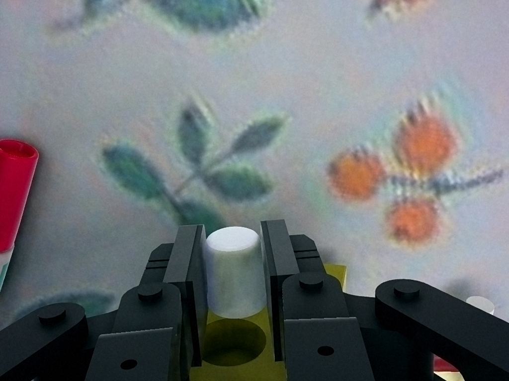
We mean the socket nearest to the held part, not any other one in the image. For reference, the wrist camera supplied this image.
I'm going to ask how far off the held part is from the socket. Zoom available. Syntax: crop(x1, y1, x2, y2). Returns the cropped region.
crop(120, 131, 370, 381)
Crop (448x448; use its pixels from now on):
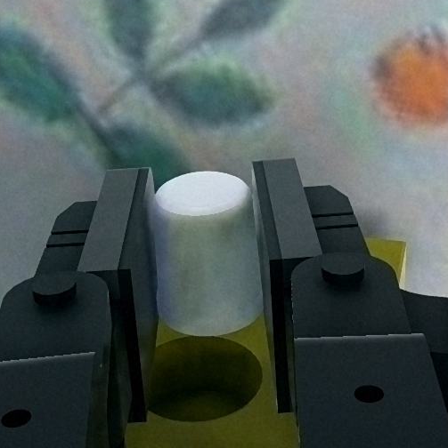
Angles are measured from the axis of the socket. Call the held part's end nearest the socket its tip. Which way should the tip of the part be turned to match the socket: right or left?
Left
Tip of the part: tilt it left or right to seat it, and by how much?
Left by 1.8°
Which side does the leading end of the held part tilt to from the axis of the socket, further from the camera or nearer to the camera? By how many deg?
Nearer, 0.9°
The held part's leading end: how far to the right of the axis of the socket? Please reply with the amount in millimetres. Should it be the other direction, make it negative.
2.9
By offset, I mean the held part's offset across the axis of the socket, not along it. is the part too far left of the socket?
no
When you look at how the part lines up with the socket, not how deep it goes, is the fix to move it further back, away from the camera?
Yes
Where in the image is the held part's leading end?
(211, 304)
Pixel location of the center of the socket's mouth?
(197, 376)
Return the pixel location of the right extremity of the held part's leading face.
(265, 299)
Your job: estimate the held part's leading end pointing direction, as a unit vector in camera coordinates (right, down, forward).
[0.06, 0.92, 0.39]
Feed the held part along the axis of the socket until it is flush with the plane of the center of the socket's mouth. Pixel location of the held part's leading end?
(215, 387)
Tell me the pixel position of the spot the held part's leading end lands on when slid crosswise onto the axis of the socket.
(192, 293)
